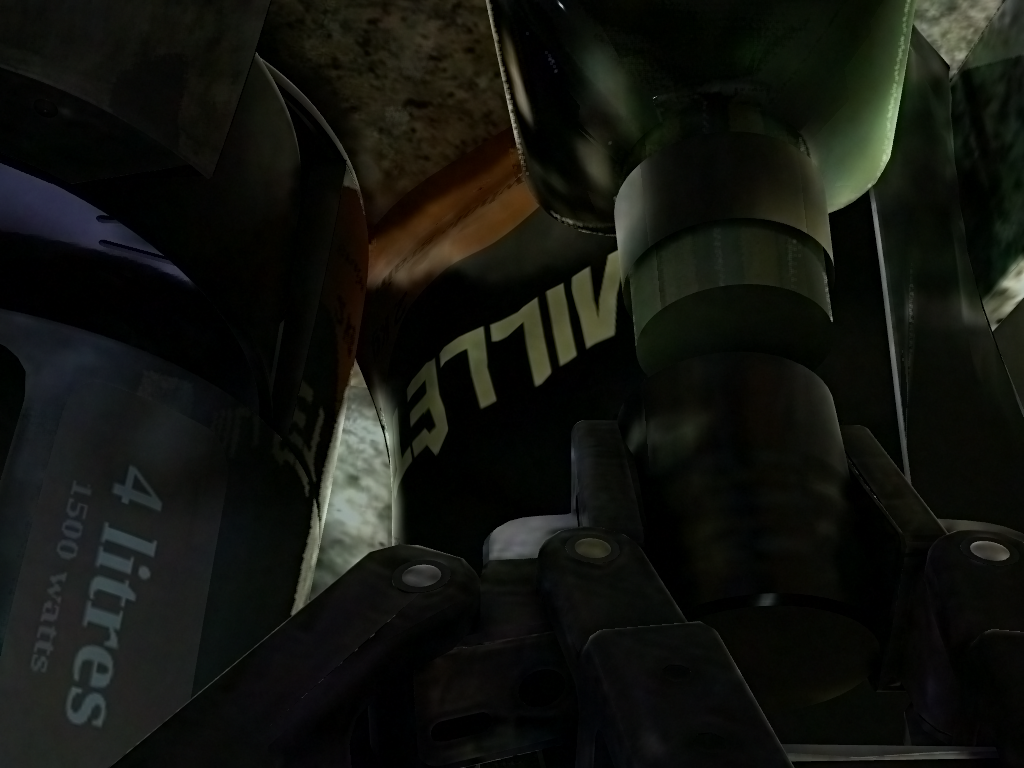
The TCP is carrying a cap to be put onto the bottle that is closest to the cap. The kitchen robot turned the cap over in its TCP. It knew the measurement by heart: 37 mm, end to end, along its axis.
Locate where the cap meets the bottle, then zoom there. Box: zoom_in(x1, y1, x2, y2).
zoom_in(390, 140, 1010, 760)
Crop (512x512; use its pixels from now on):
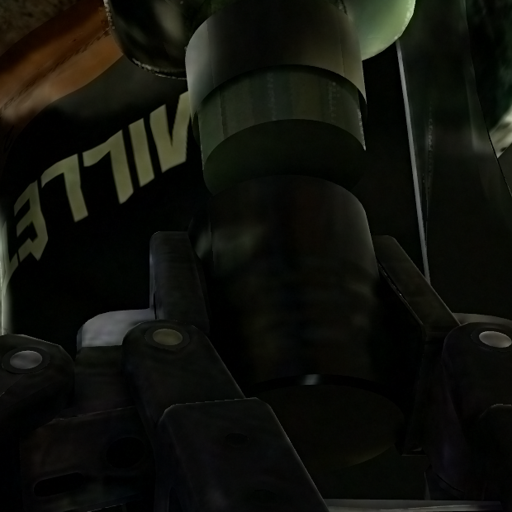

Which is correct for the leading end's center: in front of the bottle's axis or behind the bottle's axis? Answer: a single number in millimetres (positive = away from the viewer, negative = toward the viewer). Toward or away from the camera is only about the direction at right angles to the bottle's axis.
8

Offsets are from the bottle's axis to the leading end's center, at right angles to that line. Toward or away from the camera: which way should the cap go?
Toward the camera

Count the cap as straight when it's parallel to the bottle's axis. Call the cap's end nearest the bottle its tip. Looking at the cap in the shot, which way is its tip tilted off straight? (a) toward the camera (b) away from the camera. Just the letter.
b

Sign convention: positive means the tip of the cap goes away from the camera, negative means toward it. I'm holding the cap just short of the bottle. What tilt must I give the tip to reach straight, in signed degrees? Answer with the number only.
-5

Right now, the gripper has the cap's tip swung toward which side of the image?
Left

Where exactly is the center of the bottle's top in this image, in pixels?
x=284, y=170

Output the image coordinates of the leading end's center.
x=276, y=233

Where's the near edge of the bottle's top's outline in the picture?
x=279, y=119

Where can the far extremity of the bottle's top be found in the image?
x=288, y=214

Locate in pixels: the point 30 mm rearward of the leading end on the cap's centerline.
x=297, y=388

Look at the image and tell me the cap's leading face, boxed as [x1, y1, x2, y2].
[187, 174, 367, 285]

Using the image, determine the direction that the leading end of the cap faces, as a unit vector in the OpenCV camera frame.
[0.01, -0.76, 0.65]

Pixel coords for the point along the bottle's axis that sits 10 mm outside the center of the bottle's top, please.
x=289, y=219

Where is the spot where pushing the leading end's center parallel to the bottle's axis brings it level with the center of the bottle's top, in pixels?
x=272, y=198

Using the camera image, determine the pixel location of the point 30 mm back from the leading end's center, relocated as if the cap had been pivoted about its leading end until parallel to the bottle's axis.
x=292, y=397

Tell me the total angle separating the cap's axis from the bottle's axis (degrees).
6°
